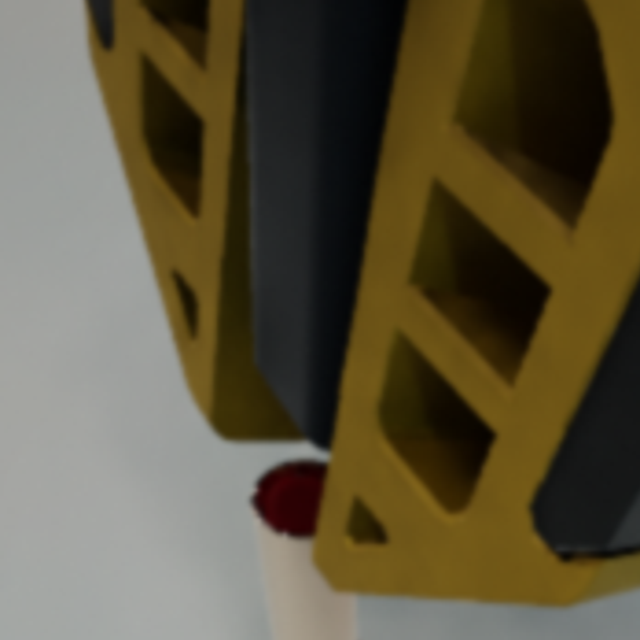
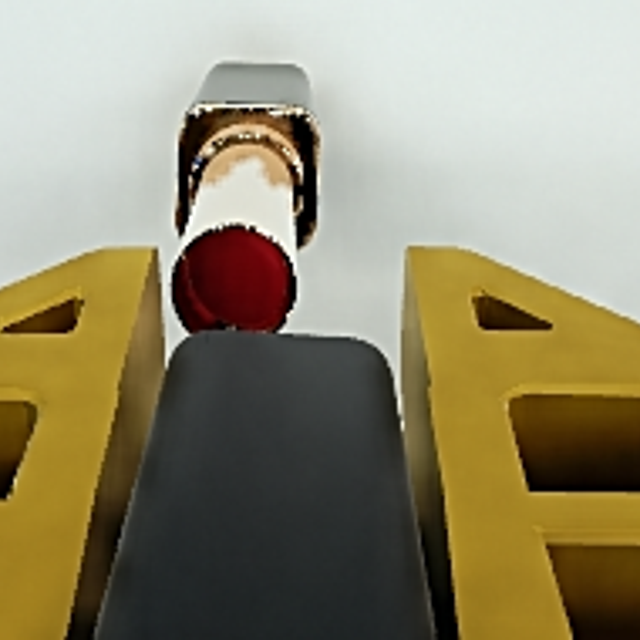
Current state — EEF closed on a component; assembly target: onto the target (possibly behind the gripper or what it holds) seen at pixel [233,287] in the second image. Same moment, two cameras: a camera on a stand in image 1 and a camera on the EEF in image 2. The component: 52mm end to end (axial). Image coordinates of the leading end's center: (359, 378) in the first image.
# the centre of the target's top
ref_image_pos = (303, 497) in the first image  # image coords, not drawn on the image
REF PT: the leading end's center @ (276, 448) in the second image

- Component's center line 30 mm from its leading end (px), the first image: (392, 42)
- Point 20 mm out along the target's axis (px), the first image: (290, 330)
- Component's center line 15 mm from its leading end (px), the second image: (268, 591)
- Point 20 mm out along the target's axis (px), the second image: (219, 392)
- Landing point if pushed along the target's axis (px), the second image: (276, 397)
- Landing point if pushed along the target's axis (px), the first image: (359, 442)
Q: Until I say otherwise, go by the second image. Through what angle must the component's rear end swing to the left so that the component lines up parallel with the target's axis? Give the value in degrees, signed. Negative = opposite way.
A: -1.0
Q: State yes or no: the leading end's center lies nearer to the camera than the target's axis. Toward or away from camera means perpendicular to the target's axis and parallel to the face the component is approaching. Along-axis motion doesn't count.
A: No
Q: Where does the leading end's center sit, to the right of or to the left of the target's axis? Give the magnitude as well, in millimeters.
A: Right, 3.6 mm
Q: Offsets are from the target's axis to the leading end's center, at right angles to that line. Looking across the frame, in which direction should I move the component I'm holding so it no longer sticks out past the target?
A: To the left.
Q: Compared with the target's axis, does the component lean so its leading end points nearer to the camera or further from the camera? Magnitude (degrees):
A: Nearer, 4.1°
